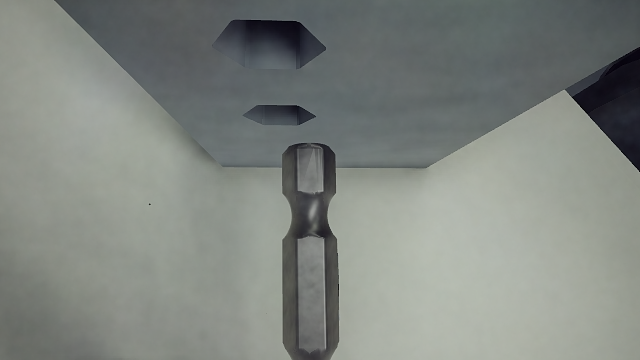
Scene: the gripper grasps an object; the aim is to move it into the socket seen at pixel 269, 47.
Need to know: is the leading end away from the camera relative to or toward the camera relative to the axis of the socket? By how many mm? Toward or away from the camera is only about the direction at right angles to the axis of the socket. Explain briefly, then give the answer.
Leading end at (308, 147), socket at (269, 47)
Gap along the axis ≈ 9.3 mm
Pushed straight in, it lands at (308, 80)
Its miss has a component of 31.2 px away from the camera
Scale that way ≈ 3.28 px/mm
Offset = 31.2 / 3.28 = 9.5 mm
Answer: away, 9.5 mm

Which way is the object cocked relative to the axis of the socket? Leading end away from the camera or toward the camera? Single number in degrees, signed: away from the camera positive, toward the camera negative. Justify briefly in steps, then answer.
If it were straight, the object would be seen about 77° from end-on
It's seen about 77° from end-on
Its rear end leans 77 - 77 = 0°
Answer: 0

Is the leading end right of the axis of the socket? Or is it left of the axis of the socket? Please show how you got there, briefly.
Leading end at (308, 147), socket at (269, 47)
Gap along the axis ≈ 9.3 mm
Pushed straight in, it lands at (308, 80)
Its miss has a component of 39.0 px right
Scale that way ≈ 8.01 px/mm
Offset = 39.0 / 8.01 = 4.9 mm
Answer: right

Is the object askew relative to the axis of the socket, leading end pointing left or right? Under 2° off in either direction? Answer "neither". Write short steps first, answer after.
Leading end at (308, 147)
20 mm back along its center line: (310, 301)
If it were straight, that would be at (308, 301)
The difference has a component of 2.0 px right
At about 7.89 px/mm, that's 2.0 / 7.89 = 0.3 mm
Its rear end leans asin(0.3 / 20) = 1° that way, so its leading end points left
Answer: neither
